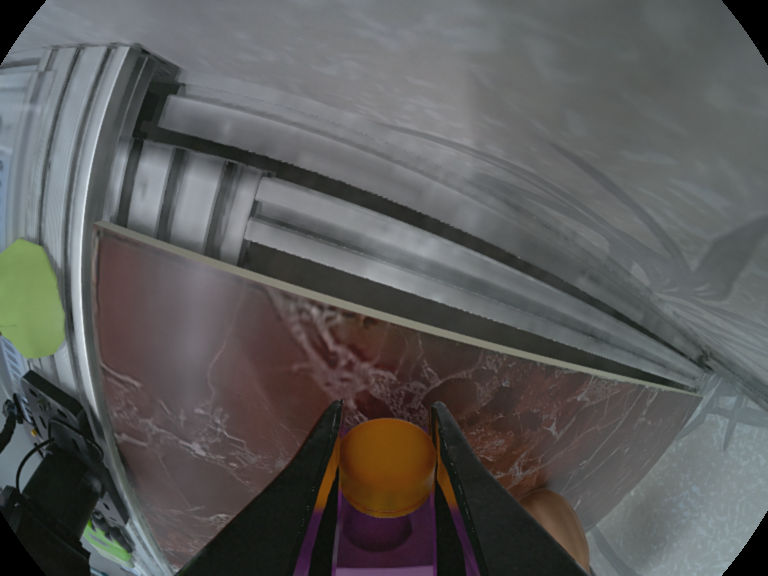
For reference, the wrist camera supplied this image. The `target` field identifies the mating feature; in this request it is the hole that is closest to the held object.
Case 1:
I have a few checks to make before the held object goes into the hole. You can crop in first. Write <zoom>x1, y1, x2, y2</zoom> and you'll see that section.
<zoom>290, 356, 510, 576</zoom>
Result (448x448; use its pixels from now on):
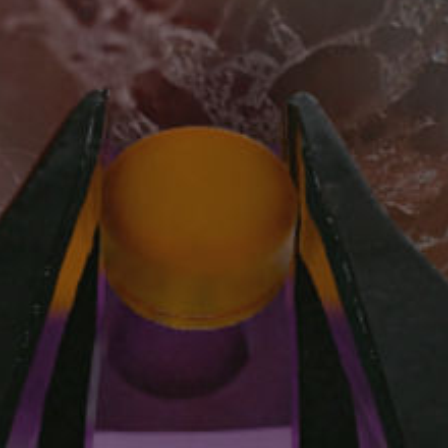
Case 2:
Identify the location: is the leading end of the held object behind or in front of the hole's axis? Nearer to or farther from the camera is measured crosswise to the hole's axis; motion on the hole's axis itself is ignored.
in front
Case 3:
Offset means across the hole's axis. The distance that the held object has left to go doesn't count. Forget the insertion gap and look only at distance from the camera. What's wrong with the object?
Too close to the camera.
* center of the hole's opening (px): [177, 335]
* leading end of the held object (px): [196, 254]
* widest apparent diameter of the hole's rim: 151 px
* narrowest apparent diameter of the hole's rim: 121 px
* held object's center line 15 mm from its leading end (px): [198, 198]
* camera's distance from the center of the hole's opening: 14.4 cm
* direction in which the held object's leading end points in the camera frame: [-0.01, 0.95, 0.31]
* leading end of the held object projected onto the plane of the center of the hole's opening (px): [194, 348]
